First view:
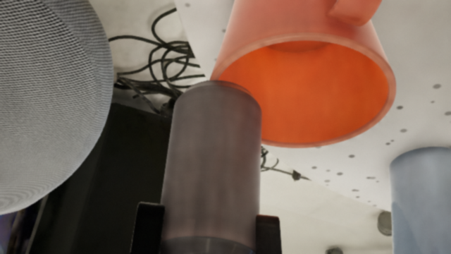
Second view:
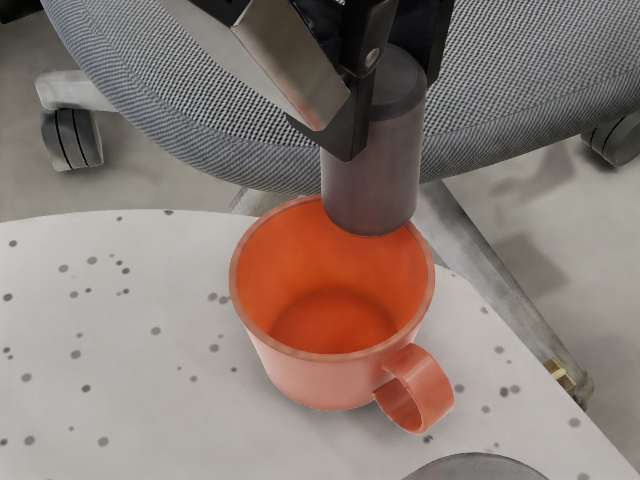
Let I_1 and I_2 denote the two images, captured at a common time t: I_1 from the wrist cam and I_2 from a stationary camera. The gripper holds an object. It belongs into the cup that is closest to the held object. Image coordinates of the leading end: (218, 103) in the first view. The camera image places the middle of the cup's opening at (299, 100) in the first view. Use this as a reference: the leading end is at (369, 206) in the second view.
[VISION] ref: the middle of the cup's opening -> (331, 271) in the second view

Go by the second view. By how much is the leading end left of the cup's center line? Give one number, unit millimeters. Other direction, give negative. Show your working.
Leading end at (369, 206), cup at (331, 271)
Gap along the axis ≈ 0.1 mm
Pushed straight in, it lands at (369, 207)
Its miss has a component of 38.2 px right
Scale that way ≈ 3.48 px/mm
Offset = 38.2 / 3.48 = 11.0 mm
=> -11.0
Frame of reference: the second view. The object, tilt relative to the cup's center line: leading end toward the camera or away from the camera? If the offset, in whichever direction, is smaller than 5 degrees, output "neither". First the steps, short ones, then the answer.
Leading end at (369, 206)
30 mm back along its center line: (371, 136)
If it were straight, that would be at (370, 136)
The difference has a component of 0.2 px away from the camera
At about 2.71 px/mm, that's 0.2 / 2.71 = 0.1 mm
Its tail end leans asin(0.1 / 30) = 0° that way
=> neither
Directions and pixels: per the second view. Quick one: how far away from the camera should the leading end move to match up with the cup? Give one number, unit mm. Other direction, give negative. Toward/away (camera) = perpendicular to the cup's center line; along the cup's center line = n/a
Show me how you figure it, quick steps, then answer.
The second view: leading end at (369, 206), cup at (331, 271)
The first view: leading end at (218, 103), cup at (299, 100)
Let g be the gap along the axis, d the offset away from the second view's camera, and s the offset to the right in the second view
s ≈ 11.0 mm
In the second view it looks 18.6 mm out along the axis: 0.58 g + 0.81 d - 0.03 s = 18.6
In the first view it looks -25.6 mm across the axis (right is positive): -0.91 d - 0.41 s = -25.6
Solving: g = 0.3 mm, d = 23.2 mm
=> -23.2
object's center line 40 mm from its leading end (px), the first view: (209, 219)
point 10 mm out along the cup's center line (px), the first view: (300, 127)
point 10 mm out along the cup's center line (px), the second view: (330, 250)
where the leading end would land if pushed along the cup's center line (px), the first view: (218, 102)
